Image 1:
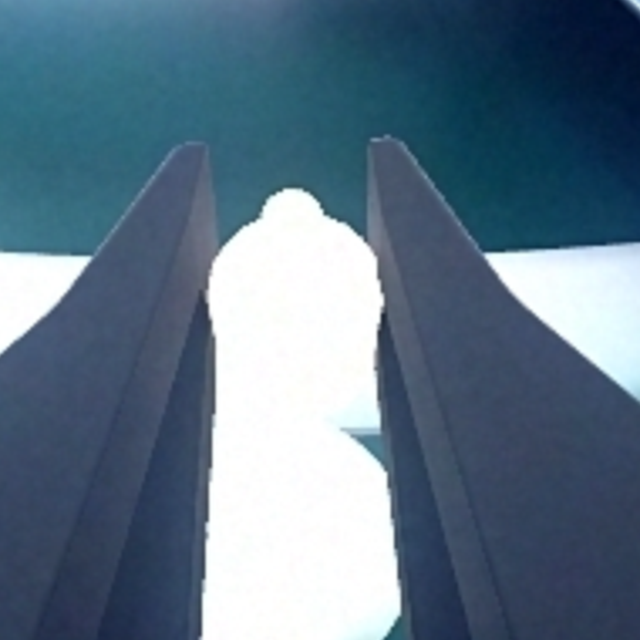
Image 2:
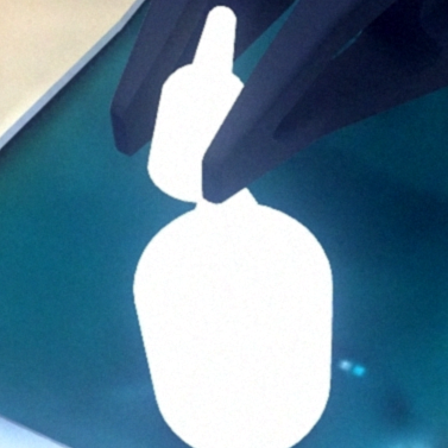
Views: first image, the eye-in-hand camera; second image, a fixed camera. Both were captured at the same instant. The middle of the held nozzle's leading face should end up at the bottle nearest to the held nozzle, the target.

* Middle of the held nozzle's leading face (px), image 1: [298, 345]
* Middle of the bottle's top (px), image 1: [267, 477]
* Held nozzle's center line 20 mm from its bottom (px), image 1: [289, 280]
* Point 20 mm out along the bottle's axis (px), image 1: [285, 406]
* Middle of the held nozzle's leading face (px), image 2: [191, 170]
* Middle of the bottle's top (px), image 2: [226, 206]
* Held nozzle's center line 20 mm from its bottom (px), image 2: [209, 90]
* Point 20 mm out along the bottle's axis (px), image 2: [221, 140]
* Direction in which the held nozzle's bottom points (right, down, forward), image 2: [-0.19, 0.67, 0.72]
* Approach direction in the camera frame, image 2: [0.04, 0.61, 0.79]
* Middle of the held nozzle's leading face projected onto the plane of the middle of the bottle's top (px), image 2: [198, 230]
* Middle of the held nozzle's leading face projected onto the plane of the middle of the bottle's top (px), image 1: [280, 416]

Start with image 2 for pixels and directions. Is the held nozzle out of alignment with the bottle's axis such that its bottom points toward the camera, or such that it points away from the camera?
Toward

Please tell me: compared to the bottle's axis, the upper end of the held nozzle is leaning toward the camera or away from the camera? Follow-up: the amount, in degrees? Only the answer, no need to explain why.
4° away

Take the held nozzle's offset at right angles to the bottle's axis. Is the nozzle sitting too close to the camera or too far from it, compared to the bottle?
Too close

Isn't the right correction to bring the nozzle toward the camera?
No

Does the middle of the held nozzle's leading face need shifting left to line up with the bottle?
No

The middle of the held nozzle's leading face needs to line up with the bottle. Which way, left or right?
Right

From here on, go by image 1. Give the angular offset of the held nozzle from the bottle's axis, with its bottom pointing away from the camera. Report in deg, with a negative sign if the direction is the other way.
13

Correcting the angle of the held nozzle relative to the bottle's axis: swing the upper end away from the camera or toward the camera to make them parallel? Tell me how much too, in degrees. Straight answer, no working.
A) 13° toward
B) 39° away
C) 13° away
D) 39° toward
C
